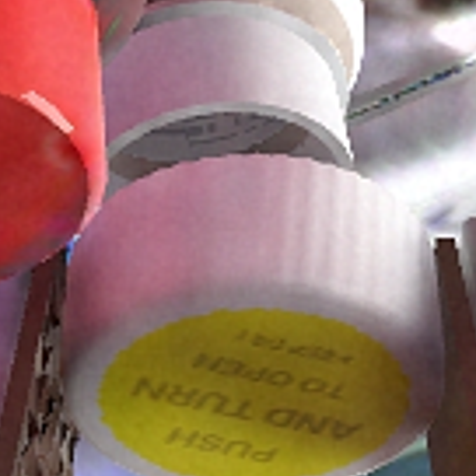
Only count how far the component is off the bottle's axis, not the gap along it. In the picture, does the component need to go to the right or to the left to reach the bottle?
It needs to go to the left.

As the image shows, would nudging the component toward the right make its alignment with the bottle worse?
Yes

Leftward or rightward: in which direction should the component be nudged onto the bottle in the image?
Leftward

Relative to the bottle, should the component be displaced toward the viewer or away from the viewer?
Away from the viewer

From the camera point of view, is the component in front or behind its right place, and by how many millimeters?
In front, 2.2 mm

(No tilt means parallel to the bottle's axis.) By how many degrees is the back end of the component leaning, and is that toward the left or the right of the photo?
7°, toward the left.

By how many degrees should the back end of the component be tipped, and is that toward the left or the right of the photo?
7°, toward the right.

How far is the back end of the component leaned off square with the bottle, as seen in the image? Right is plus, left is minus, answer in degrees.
-7°
